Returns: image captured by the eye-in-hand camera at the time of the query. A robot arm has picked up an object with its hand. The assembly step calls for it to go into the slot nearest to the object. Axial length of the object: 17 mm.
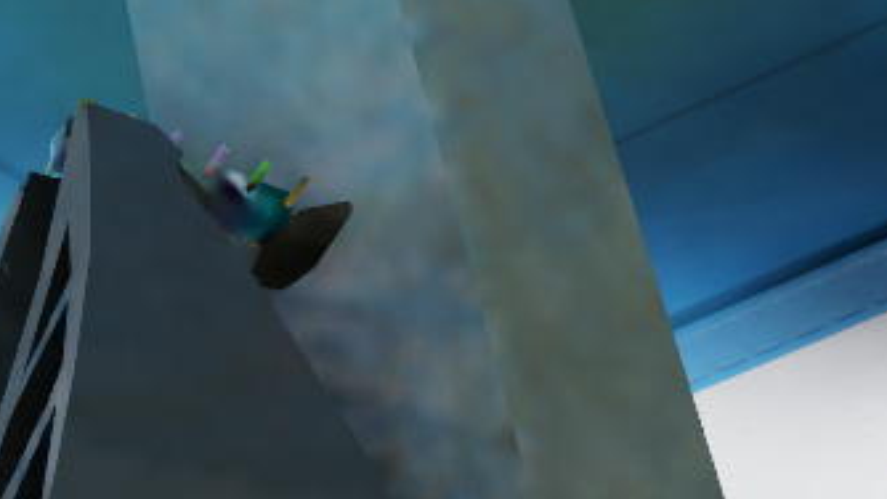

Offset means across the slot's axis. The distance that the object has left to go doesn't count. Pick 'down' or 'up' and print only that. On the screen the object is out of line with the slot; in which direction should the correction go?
down

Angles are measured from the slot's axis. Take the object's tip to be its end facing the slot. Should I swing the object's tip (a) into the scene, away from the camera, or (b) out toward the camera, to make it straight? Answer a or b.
a

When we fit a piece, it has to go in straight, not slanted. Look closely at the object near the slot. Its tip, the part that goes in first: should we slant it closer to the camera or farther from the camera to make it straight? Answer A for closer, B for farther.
B

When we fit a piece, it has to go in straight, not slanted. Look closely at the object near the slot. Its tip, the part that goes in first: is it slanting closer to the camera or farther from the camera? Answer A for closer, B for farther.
A

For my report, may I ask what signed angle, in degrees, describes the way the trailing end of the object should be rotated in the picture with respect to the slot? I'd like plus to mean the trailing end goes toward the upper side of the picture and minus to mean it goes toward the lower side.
-8°

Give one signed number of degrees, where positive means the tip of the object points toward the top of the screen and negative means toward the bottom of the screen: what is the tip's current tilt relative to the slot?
-8

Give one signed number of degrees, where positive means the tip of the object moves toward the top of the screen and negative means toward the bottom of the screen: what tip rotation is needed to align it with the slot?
8
